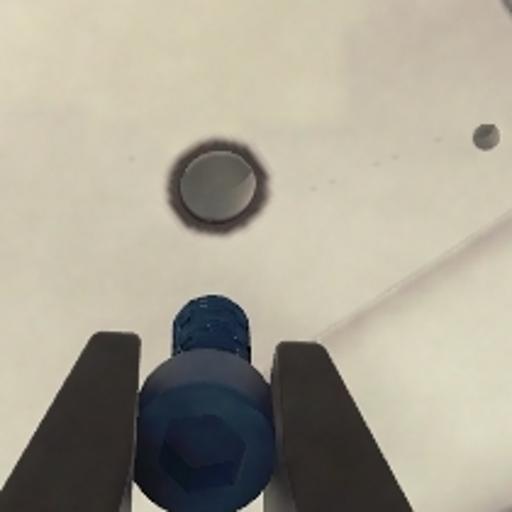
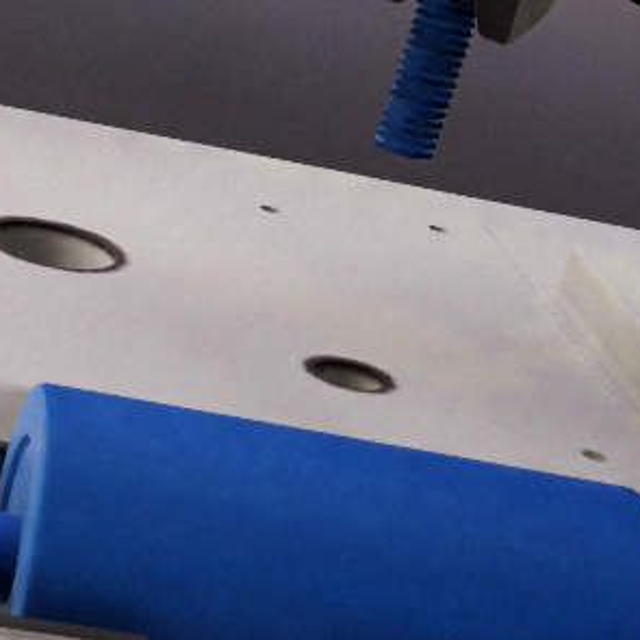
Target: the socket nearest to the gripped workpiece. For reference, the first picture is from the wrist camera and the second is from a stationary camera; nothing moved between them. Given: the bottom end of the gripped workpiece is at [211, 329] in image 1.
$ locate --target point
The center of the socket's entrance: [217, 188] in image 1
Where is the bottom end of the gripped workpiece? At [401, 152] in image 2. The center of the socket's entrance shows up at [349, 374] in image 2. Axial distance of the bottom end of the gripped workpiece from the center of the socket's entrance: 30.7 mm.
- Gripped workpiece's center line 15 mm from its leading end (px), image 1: [207, 389]
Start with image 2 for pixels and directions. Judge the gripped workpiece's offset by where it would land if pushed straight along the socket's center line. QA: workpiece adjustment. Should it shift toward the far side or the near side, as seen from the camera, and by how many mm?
Far side, 2.6 mm
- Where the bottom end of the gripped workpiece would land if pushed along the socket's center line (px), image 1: [216, 210]
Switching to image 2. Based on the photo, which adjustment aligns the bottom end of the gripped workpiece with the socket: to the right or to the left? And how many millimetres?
Right, 1.2 mm
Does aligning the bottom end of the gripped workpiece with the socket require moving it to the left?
No
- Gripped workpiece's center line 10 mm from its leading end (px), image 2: [426, 74]
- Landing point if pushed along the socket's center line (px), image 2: [339, 378]
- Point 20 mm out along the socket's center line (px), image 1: [215, 259]
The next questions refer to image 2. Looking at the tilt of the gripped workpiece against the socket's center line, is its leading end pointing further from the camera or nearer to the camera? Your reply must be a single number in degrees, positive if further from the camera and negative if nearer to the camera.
-6
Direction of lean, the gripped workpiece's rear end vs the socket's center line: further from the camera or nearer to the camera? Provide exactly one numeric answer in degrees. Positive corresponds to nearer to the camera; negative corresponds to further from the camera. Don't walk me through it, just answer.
-6
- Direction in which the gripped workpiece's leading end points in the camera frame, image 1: [-0.07, -0.32, 0.94]
